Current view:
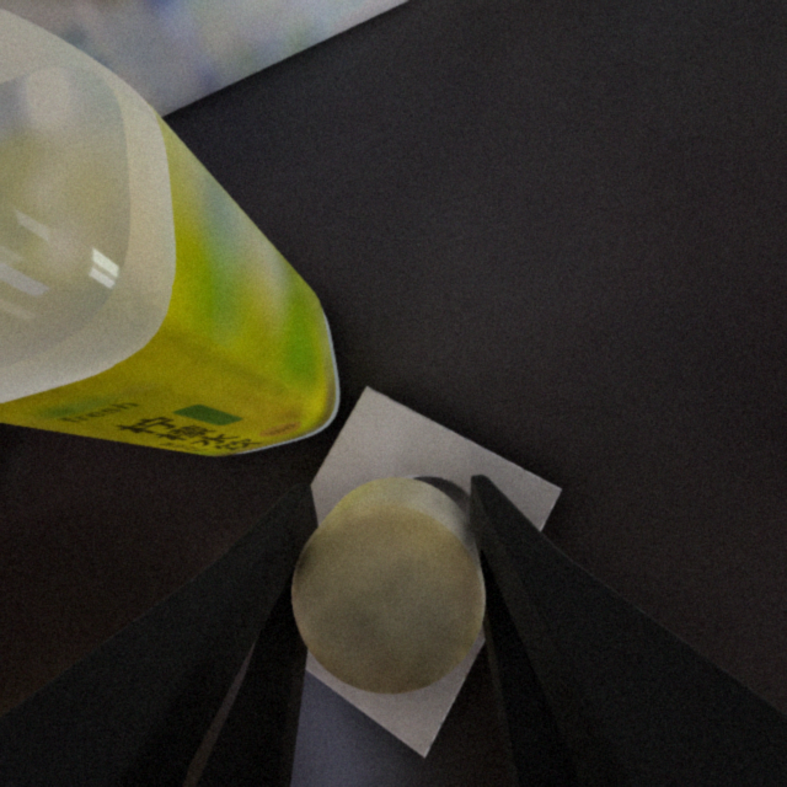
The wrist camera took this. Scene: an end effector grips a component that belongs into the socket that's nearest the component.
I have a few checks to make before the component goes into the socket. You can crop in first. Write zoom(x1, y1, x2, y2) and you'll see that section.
zoom(290, 380, 560, 650)
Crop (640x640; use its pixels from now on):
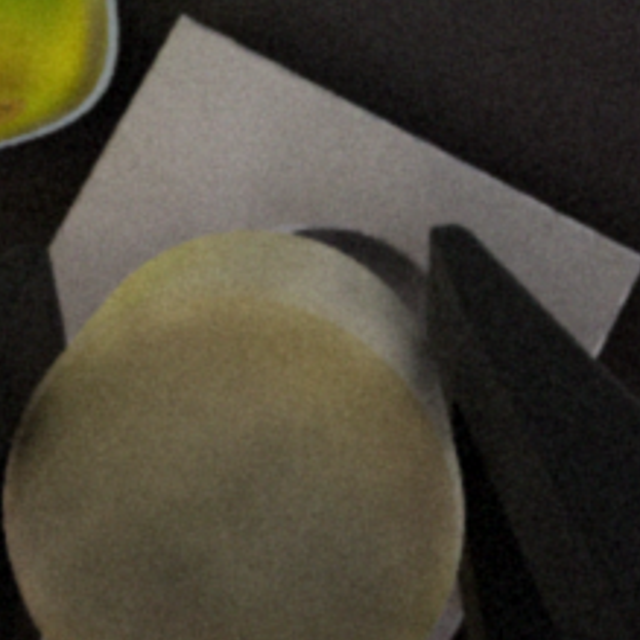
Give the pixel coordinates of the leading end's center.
[252, 419]
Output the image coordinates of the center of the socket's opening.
[309, 385]
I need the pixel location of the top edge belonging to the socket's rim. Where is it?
[307, 221]
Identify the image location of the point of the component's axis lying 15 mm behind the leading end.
[236, 489]
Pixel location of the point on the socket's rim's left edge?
[152, 383]
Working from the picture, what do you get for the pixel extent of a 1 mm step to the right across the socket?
8.4
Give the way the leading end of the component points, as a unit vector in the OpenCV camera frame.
[0.09, -0.03, 1.00]
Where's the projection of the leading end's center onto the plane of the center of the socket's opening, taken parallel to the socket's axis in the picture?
[310, 387]
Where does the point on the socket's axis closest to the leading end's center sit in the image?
[250, 416]
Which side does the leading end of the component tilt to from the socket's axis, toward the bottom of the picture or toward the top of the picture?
Up
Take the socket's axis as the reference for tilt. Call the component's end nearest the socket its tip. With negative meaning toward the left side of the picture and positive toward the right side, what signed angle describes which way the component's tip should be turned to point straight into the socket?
+6°
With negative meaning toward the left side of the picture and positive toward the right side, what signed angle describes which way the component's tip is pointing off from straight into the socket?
-6°
